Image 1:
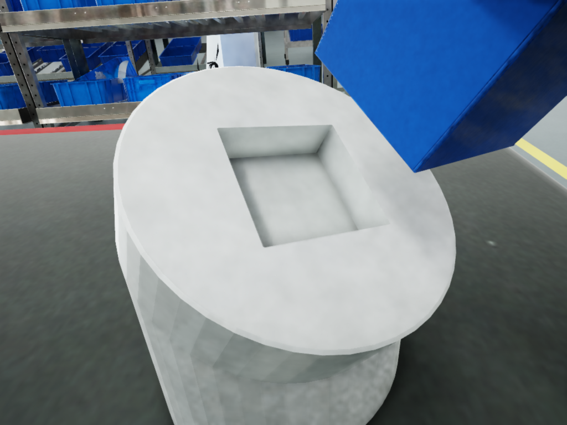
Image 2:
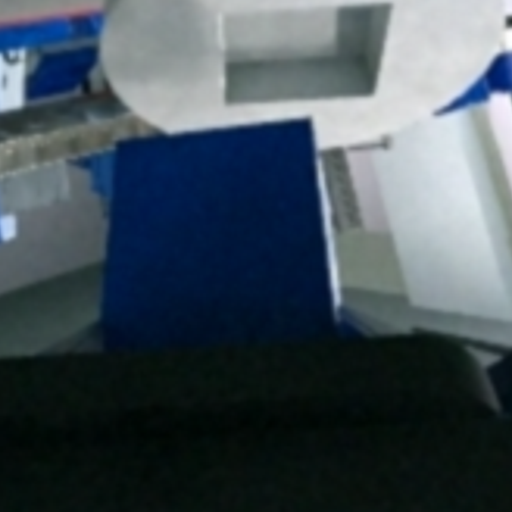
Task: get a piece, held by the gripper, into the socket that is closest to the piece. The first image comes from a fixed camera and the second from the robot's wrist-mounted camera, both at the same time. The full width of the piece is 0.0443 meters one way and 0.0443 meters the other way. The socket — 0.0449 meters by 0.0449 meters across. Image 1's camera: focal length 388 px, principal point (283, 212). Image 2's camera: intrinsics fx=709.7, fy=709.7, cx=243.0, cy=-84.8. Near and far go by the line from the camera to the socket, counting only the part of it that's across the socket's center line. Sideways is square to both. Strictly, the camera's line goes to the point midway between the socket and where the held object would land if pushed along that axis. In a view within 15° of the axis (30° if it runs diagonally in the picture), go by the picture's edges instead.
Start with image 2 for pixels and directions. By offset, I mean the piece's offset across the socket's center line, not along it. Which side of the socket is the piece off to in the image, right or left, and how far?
Left, 21.6 mm

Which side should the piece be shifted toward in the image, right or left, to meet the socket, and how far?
Right, 21.6 mm

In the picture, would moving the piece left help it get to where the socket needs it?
No

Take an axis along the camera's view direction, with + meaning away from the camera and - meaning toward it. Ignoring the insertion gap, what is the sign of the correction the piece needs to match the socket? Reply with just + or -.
+

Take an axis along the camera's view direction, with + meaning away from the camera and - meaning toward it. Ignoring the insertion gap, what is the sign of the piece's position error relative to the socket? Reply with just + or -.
-

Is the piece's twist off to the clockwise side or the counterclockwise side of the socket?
counterclockwise

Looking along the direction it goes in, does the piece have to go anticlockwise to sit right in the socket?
No

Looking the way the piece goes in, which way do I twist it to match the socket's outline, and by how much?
Clockwise, 8.0°

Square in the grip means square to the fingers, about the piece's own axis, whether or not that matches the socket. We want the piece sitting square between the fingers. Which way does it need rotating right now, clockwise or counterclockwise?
It needs rotating clockwise, by 10.2°.

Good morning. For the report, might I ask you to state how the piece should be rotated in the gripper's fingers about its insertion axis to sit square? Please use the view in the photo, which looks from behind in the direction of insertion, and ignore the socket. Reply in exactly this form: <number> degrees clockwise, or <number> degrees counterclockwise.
10.2 degrees clockwise

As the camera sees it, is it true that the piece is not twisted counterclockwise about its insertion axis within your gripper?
No
